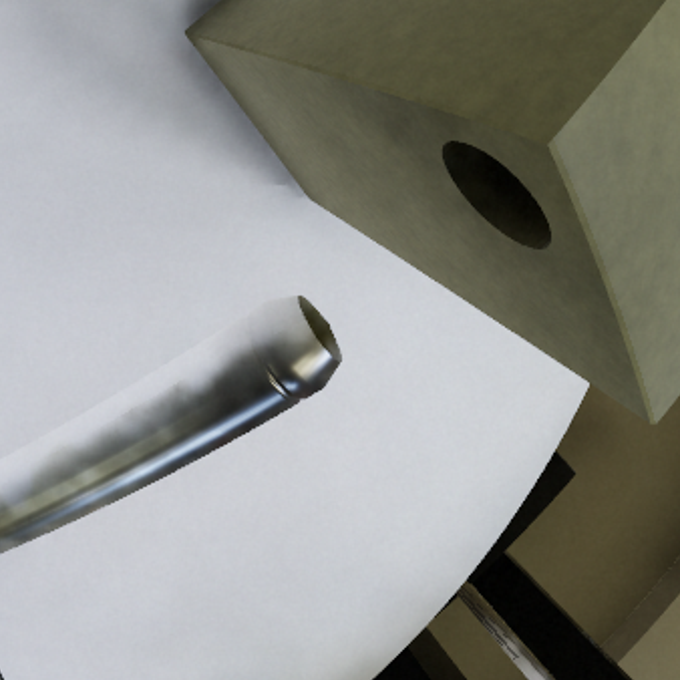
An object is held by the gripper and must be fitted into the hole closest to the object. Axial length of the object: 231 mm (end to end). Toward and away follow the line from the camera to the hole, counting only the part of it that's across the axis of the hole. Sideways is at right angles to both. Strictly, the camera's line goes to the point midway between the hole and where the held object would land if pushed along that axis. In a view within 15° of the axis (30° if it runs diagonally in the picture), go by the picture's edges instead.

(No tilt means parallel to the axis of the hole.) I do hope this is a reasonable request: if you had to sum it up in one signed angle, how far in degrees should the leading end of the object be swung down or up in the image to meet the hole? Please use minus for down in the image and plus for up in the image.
+8.0°
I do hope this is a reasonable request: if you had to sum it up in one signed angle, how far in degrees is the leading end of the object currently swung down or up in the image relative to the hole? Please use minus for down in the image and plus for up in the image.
-8.0°
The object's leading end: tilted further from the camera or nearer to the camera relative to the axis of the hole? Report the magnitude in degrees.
Nearer, 12.3°
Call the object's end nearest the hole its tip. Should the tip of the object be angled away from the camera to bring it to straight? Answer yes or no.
yes
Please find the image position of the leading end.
(328, 321)
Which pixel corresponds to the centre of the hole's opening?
(495, 196)
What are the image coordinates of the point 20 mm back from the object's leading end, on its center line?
(171, 423)
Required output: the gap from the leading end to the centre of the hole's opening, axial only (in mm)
21.7 mm
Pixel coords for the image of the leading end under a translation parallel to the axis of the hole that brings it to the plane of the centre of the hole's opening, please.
(477, 176)
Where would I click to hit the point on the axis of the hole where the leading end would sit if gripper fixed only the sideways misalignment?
(347, 342)
